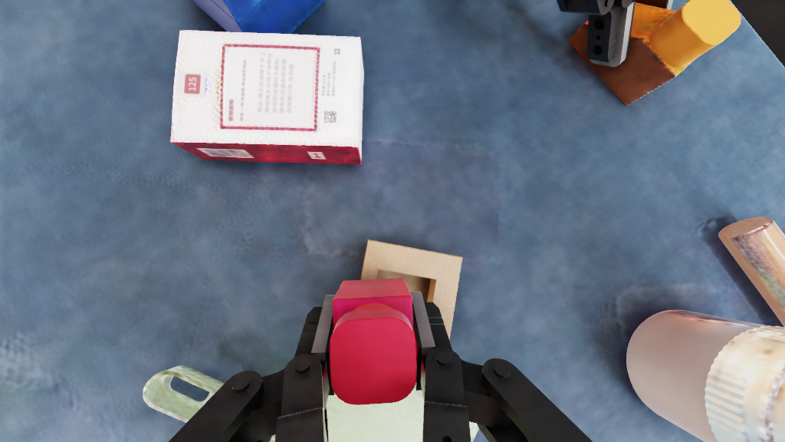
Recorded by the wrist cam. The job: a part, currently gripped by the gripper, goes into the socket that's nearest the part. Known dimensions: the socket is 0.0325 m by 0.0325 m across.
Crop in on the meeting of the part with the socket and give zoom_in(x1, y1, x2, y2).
zoom_in(270, 190, 470, 390)
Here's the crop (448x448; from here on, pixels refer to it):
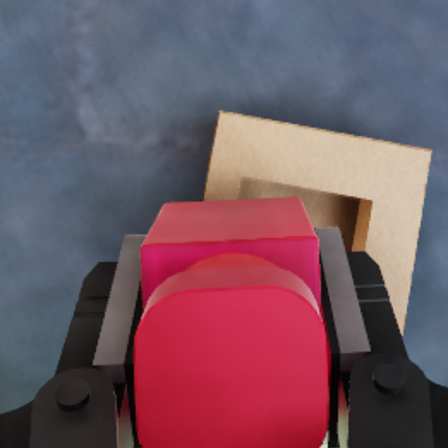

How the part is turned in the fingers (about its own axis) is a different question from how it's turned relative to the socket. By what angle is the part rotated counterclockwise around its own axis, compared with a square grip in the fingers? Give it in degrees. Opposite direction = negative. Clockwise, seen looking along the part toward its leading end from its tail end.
1

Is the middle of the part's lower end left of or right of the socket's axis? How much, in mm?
Left, 14.3 mm

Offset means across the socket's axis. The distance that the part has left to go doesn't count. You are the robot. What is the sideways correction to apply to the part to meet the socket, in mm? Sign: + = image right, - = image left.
+14.3 mm

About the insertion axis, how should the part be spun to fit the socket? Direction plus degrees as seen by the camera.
CW 13°

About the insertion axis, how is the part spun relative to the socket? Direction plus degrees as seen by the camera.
CCW 13°

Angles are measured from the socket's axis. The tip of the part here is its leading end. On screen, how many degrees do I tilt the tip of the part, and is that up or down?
6°, down

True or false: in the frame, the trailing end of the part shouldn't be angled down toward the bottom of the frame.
True

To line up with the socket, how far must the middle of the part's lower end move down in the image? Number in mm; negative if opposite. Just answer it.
-1.9

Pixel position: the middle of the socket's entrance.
(295, 255)

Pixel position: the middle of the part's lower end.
(235, 268)

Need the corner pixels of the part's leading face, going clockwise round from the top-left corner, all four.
(162, 202), (301, 196), (306, 333), (168, 341)

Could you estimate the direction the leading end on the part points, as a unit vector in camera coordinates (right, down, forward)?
[-0.05, -0.01, 1.00]

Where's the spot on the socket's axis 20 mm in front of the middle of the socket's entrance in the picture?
(301, 271)

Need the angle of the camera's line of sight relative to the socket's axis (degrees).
10 deg

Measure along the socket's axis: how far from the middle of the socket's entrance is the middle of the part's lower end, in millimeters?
Hard to tell from nearly end-on: roughly 0 to 18 mm. A side view would help.

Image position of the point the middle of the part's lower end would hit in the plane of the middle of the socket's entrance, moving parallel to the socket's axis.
(235, 264)
